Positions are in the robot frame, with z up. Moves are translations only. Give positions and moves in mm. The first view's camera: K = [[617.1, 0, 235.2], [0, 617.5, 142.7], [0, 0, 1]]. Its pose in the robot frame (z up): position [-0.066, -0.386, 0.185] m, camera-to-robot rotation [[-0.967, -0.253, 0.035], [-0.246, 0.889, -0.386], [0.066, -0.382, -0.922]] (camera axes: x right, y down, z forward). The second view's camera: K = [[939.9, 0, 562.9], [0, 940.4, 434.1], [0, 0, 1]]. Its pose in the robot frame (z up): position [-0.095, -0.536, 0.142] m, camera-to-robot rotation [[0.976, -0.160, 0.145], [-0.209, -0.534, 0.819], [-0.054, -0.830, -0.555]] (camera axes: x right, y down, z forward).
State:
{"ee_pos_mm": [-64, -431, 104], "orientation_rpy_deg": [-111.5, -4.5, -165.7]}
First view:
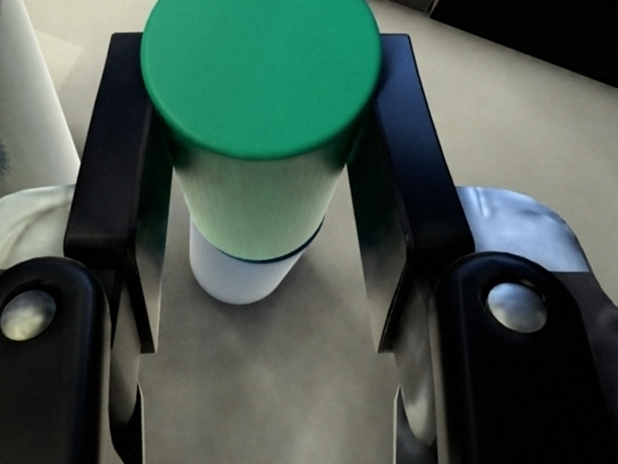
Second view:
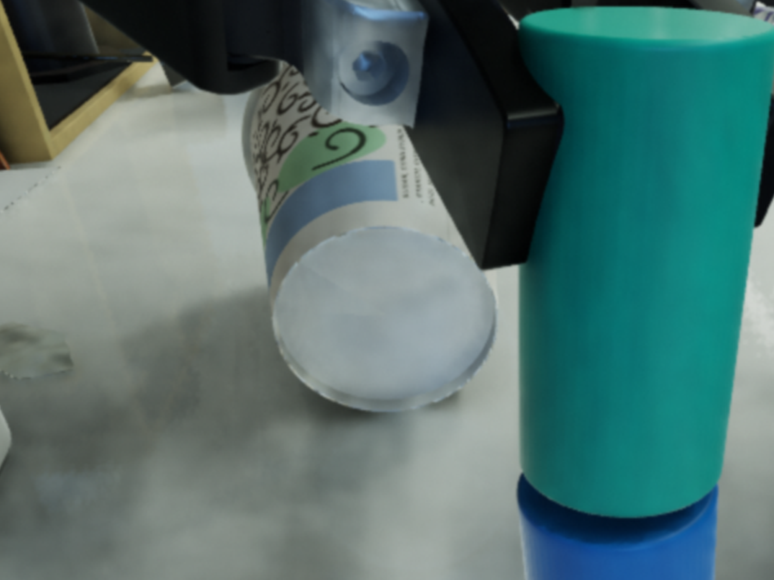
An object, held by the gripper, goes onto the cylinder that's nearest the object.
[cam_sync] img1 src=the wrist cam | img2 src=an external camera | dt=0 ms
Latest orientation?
[-111.5, -4.5, -165.7]

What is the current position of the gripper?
[-64, -431, 104]
